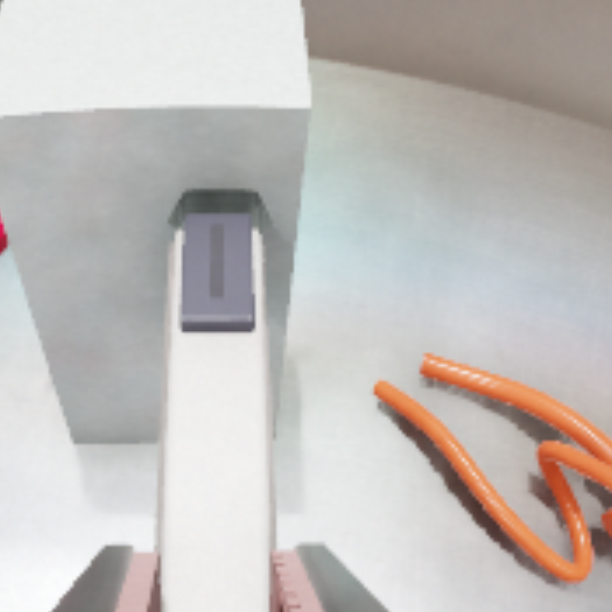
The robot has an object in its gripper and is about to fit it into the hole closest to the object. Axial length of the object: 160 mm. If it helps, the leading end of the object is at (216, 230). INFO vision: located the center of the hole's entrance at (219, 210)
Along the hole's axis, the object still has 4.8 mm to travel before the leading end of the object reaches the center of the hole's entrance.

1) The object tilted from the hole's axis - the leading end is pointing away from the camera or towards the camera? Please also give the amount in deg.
Away, 8°

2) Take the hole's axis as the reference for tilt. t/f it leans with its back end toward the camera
true

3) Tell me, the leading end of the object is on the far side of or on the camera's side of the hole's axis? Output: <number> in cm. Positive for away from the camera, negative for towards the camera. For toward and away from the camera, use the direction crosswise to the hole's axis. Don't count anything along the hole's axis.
0.0

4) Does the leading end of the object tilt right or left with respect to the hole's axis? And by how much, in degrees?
0°

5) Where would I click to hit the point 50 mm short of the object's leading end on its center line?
(214, 447)

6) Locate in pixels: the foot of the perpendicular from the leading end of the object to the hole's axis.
(219, 229)

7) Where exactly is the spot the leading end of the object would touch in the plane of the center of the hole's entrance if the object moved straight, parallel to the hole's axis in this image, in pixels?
(216, 212)
